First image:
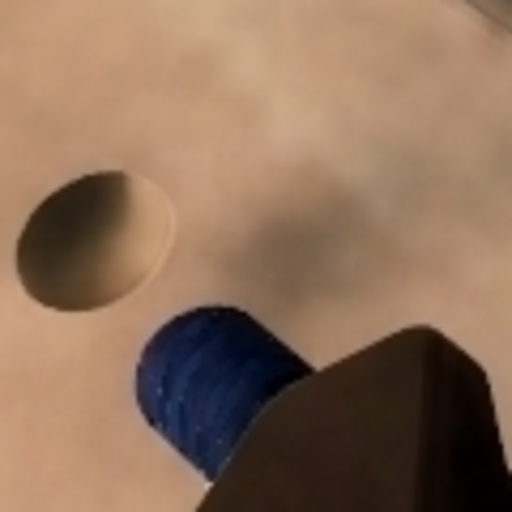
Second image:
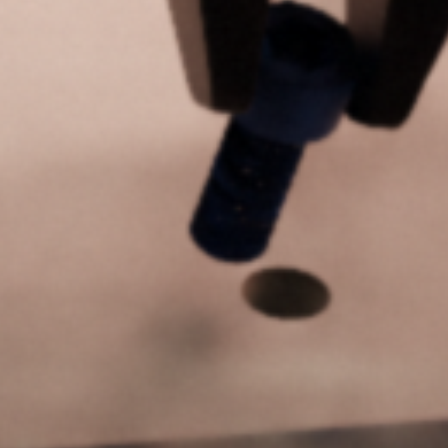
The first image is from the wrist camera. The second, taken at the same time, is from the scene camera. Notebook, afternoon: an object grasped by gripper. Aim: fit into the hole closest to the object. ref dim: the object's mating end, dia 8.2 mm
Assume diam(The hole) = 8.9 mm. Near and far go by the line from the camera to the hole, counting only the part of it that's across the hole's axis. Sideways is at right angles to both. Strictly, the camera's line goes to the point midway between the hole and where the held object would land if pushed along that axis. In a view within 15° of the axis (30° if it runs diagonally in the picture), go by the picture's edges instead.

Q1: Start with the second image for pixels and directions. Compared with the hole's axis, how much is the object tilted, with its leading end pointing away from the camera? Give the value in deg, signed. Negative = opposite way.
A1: +8
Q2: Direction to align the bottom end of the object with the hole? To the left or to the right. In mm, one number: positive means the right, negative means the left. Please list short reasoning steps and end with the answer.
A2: Leading end at (227, 238), hole at (285, 292)
Gap along the axis ≈ 6.2 mm
Pushed straight in, it lands at (221, 288)
Its miss has a component of 64.5 px to the left
Scale that way ≈ 9.79 px/mm
Offset = 64.5 / 9.79 = 6.6 mm
Answer: +6.6
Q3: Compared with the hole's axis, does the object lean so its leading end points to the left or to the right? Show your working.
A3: Leading end at (227, 238)
20 mm back along its center line: (282, 100)
If it were straight, that would be at (247, 75)
The difference has a component of 37.5 px to the right
At about 10.02 px/mm, that's 37.5 / 10.02 = 3.7 mm
Its tail end leans asin(3.7 / 20) = 11° that way, so its leading end points to the left
Answer: left
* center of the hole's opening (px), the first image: (95, 243)
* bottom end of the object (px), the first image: (200, 370)
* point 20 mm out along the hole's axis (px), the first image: (234, 457)
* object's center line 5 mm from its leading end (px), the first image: (237, 403)
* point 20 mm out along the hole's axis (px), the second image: (306, 131)
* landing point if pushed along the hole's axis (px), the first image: (159, 307)
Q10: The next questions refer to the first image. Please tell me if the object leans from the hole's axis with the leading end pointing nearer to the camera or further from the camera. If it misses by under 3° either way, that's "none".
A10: further
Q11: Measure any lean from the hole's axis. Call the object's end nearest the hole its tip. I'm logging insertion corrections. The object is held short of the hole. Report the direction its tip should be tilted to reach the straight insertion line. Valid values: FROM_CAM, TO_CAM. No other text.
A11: TO_CAM
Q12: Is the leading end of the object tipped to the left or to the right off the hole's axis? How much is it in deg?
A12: left, 8°
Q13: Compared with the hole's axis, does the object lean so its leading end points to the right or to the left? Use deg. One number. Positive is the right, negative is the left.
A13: -8
